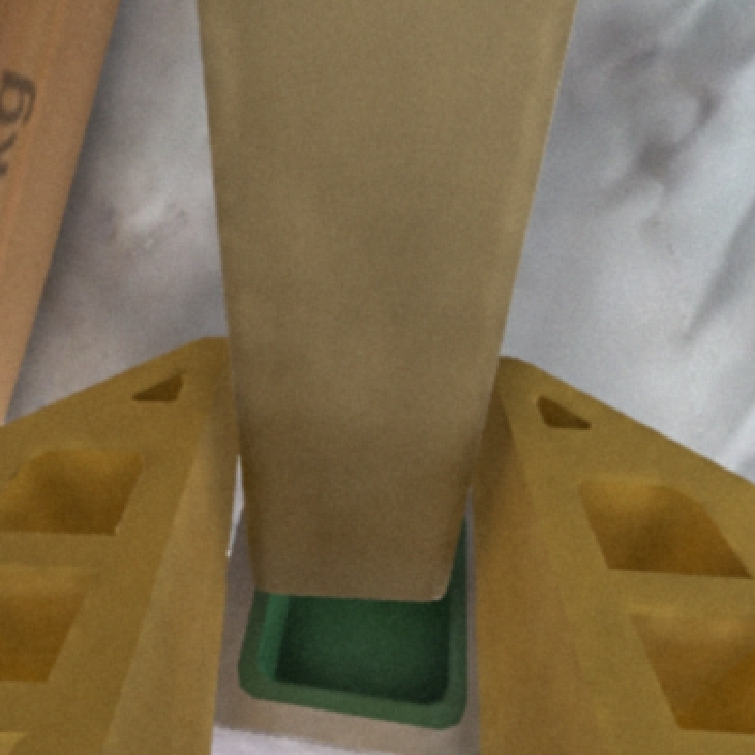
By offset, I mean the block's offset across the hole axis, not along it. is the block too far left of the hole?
no
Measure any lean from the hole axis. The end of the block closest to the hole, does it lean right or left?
It leans left.
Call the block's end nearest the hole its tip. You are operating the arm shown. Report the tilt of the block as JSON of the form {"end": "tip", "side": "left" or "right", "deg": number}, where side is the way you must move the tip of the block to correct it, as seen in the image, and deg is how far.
{"end": "tip", "side": "right", "deg": 8}
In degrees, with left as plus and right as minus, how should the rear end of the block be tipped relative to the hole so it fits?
+8°
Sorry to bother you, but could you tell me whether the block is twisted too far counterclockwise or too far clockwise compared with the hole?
Counterclockwise
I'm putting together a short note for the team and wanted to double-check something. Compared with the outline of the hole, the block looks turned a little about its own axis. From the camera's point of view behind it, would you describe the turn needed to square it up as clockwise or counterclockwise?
Clockwise
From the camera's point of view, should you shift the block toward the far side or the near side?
The near side
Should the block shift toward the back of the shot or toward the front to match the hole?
Toward the front
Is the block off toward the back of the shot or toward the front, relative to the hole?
Toward the back
